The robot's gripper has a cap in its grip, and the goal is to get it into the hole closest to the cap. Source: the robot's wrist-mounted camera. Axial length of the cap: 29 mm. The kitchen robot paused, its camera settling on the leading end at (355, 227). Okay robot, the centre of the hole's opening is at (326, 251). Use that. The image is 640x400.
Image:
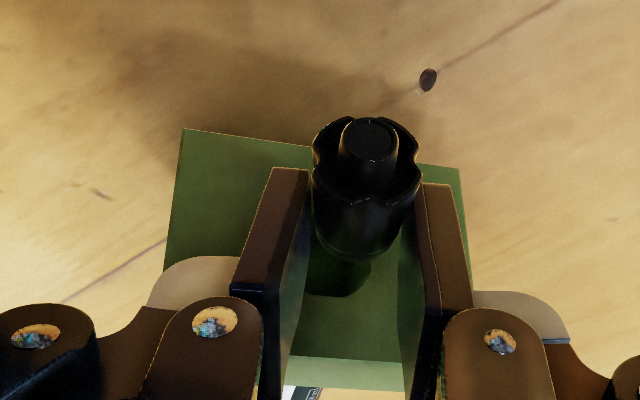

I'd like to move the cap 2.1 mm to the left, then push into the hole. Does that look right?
Not yet. Swing the cap's rear end 13 degrees to the right and 3 degrees toward the bottom of the picture, pivoting on its leading end. Then make that move, and slide it straight in.
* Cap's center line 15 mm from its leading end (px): (362, 185)
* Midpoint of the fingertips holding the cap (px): (357, 222)
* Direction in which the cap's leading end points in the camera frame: [-0.03, 0.52, 0.85]
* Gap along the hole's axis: 13.6 mm
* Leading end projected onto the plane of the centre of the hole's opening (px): (336, 253)
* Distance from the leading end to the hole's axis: 2.2 mm
